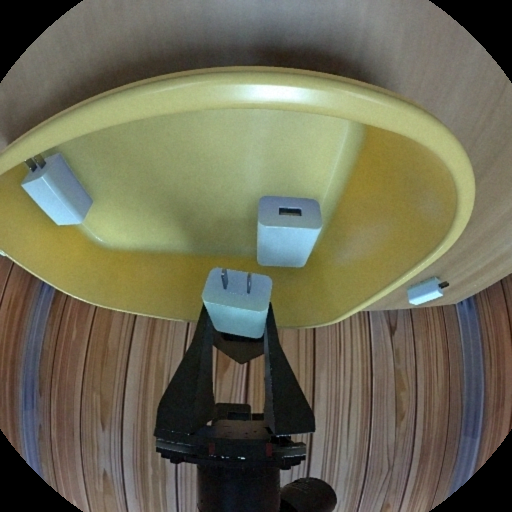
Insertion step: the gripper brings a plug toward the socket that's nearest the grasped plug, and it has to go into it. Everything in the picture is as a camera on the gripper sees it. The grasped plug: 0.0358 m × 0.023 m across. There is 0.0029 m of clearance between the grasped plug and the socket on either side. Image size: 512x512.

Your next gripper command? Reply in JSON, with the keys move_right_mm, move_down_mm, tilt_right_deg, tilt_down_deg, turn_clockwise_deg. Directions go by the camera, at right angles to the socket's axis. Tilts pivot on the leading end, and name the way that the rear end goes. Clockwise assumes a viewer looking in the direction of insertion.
{"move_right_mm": 0.0, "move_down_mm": -2.5, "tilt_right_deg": -1, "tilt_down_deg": 10, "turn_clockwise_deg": -7}
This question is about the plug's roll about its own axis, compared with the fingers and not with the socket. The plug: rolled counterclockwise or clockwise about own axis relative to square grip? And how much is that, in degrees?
clockwise, 10 deg
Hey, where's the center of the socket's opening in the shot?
(243, 326)
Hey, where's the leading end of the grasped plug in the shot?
(240, 320)
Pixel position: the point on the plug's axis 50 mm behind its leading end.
(237, 286)
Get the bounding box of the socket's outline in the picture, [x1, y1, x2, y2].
[220, 310, 266, 343]
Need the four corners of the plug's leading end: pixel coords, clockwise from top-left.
(220, 302), (267, 310), (262, 339), (212, 330)
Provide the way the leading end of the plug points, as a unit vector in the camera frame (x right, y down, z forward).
[-0.03, 0.62, 0.78]
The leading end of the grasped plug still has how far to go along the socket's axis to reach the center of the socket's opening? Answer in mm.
Hard to tell when looking along the axis: roughly 31 to 52 mm. A look from the side would help.
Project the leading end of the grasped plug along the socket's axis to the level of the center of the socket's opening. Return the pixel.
(243, 329)
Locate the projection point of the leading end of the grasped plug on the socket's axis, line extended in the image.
(240, 317)
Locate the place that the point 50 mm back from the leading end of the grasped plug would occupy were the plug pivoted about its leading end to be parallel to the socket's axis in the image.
(234, 302)
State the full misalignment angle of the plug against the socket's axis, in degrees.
10 deg
